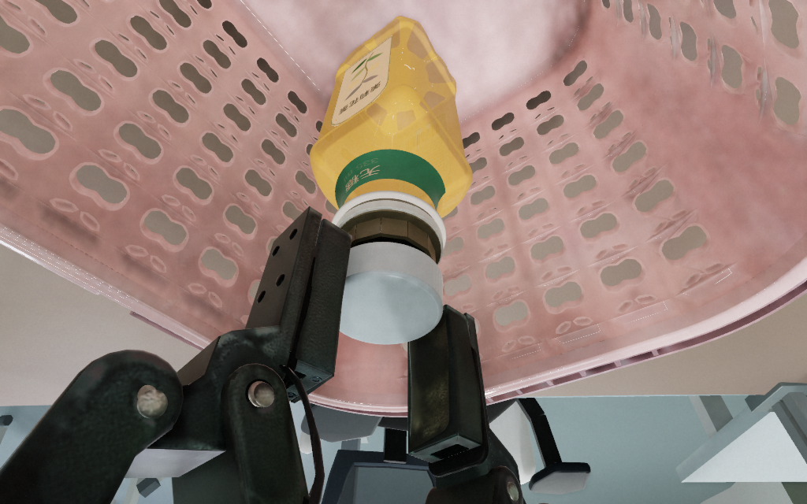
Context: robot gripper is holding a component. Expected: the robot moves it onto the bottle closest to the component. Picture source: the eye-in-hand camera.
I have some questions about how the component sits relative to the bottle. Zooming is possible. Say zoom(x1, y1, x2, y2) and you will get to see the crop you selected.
zoom(270, 170, 480, 380)
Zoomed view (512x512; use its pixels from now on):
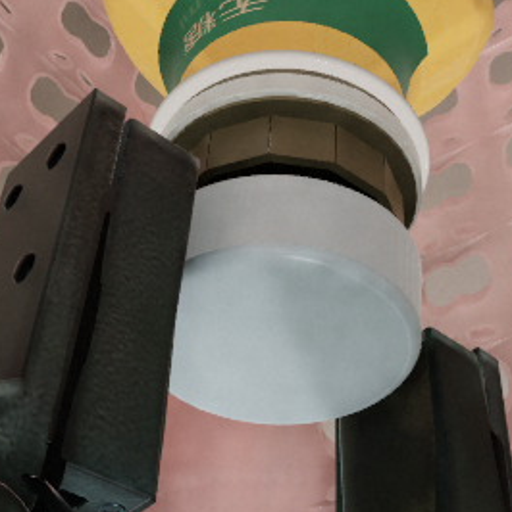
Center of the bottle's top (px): (283, 242)
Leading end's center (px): (280, 274)
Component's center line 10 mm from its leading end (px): (277, 331)
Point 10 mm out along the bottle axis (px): (280, 298)
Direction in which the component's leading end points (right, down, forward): [0.01, -0.71, 0.70]
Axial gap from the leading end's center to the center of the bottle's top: 3.1 mm
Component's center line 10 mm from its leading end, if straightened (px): (277, 331)
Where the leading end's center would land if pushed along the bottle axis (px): (281, 257)

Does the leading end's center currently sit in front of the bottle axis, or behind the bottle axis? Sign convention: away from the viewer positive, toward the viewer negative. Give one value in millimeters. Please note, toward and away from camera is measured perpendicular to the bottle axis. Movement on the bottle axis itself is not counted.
3.1

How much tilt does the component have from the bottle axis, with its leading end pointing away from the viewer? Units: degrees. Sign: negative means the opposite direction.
-0.5
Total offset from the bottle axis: 3.1 mm
